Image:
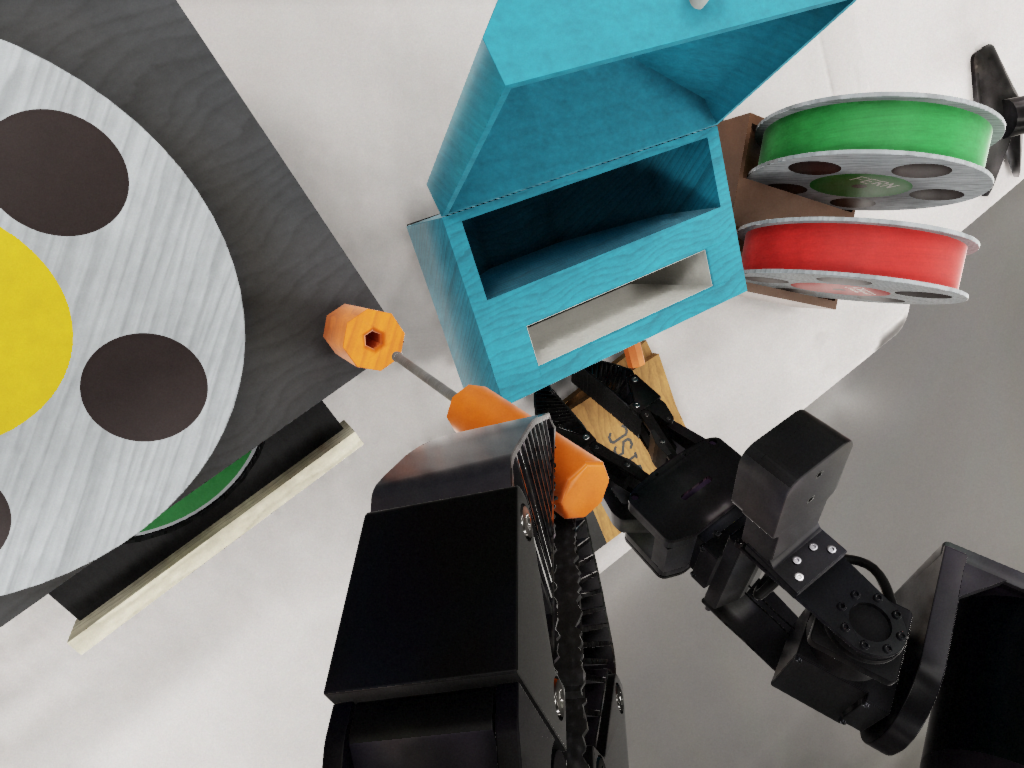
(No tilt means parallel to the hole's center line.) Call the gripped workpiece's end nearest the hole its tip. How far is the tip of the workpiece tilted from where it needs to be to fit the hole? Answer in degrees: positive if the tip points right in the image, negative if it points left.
-10°
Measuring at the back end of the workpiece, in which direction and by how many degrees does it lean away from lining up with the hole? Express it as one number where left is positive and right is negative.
-10°
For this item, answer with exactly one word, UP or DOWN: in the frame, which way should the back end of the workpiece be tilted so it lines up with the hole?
UP
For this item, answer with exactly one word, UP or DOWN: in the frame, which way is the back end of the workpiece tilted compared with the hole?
DOWN
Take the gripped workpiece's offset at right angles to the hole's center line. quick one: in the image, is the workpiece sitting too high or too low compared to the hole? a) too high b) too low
b
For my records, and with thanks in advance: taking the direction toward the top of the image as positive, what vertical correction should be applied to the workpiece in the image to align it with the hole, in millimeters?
+3 mm
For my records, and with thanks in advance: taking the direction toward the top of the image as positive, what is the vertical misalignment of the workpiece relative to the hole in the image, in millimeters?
-3 mm
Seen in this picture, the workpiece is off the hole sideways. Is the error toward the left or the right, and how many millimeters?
Toward the right, 1 mm
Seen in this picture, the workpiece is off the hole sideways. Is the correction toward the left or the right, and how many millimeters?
Toward the left, 1 mm
